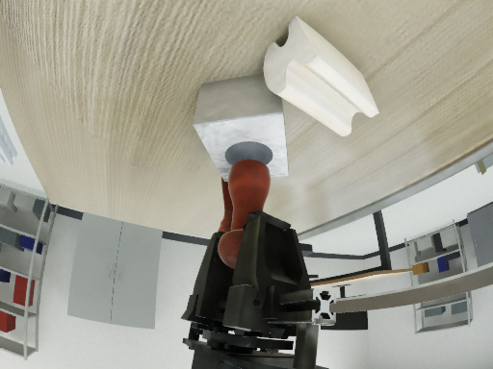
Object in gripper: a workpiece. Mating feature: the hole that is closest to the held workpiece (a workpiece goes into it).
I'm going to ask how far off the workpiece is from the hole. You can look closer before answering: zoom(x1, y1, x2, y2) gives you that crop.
zoom(180, 120, 290, 230)
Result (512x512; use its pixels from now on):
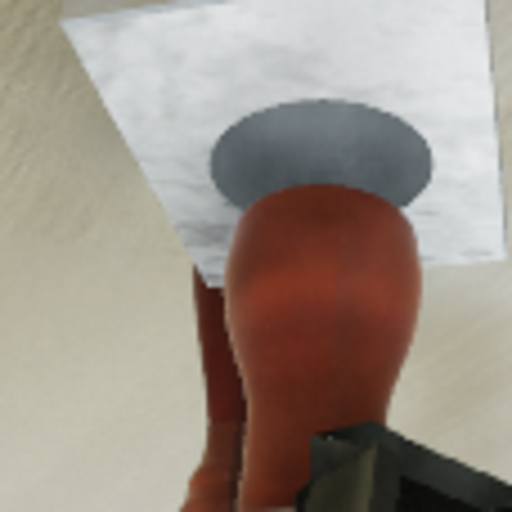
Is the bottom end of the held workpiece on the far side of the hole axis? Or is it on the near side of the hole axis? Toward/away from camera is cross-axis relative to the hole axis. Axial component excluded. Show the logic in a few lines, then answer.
Leading end at (325, 238), hole at (321, 169)
Gap along the axis ≈ 4.2 mm
Pushed straight in, it lands at (324, 210)
Its miss has a component of 41.2 px to the far side
Scale that way ≈ 4.49 px/mm
Offset = 41.2 / 4.49 = 9.2 mm
Answer: far side
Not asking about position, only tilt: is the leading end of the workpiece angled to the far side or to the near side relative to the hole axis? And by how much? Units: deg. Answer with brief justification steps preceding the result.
If it were straight, the workpiece would be seen about 59° from end-on
It's seen about 54° from end-on
Its tail end leans 59 - 54 = 5° to the near side, so its leading end points to the far side
Answer: far side, 5°
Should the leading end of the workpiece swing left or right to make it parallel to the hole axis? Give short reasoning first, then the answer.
Leading end at (325, 238)
20 mm back along its center line: (319, 378)
If it were straight, that would be at (325, 384)
The difference has a component of 6.7 px left
At about 8.58 px/mm, that's 6.7 / 8.58 = 0.8 mm
Its tail end leans asin(0.8 / 20) = 2° that way, so its leading end points right
Answer: left
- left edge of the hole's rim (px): (209, 170)
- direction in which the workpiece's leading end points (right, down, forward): [0.04, -0.84, 0.54]
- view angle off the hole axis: 55°
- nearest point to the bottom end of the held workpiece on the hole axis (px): (321, 198)
